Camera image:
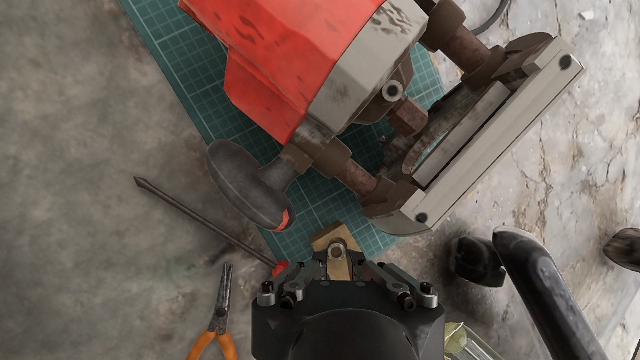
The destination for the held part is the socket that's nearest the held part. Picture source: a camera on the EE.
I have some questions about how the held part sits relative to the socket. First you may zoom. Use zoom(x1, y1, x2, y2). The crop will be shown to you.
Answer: zoom(280, 180, 380, 280)
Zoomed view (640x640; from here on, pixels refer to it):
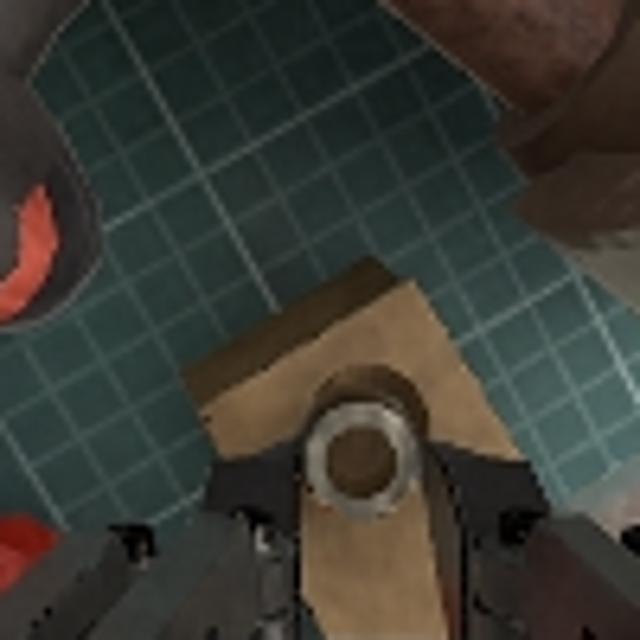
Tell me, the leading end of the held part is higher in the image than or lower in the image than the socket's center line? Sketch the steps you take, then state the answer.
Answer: Leading end at (356, 446), socket at (368, 427)
Gap along the axis ≈ 6.2 mm
Pushed straight in, it lands at (353, 443)
Its miss has a component of 15.3 px toward the bottom of the picture
Scale that way ≈ 6.5 px/mm
Offset = 15.3 / 6.5 = 2.4 mm
Final answer: Lower
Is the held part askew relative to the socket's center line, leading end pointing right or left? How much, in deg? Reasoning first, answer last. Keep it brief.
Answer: Leading end at (356, 446)
10 mm back along its center line: (360, 458)
If it were straight, that would be at (363, 451)
The difference has a component of 3.2 px left
At about 6.7 px/mm, that's 3.2 / 6.7 = 0.5 mm
Its rear end leans asin(0.5 / 10) = 3° that way, so its leading end points right
Final answer: Right, 3°
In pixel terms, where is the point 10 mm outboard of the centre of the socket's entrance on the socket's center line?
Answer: (375, 431)
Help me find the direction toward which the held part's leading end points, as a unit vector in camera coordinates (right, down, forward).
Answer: [0.02, 0.12, 0.99]
